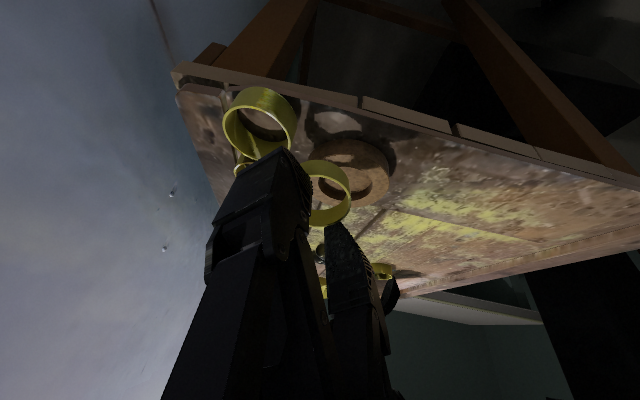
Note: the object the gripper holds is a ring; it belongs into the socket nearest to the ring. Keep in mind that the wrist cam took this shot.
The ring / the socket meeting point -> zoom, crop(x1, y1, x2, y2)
crop(240, 70, 440, 270)
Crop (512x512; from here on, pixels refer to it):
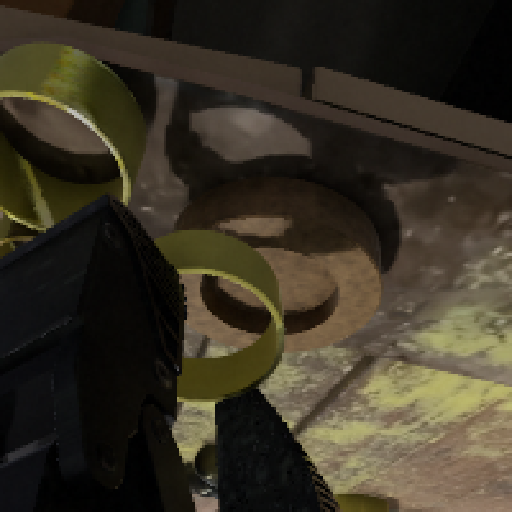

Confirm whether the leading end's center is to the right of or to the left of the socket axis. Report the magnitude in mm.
22.9 mm left

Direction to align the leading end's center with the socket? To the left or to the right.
right

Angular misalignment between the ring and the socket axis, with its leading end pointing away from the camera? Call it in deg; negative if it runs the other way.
17.1

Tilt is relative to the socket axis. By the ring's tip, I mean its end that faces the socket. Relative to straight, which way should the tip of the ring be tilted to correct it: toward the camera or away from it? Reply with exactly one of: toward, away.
toward

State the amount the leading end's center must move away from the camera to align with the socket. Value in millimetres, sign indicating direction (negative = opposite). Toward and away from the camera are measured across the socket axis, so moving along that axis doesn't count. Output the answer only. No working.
22.1

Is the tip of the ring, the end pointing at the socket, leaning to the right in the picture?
No

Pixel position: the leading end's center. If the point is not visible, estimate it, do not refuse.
(200, 301)

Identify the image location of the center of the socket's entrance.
(268, 296)

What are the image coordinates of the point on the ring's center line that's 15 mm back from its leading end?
(197, 331)

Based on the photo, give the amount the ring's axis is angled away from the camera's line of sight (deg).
36.5

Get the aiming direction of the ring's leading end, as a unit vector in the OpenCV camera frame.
[0.05, -0.64, 0.77]

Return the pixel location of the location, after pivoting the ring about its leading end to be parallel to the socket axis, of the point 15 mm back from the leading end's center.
(193, 341)

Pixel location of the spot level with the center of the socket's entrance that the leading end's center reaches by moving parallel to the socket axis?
(209, 249)
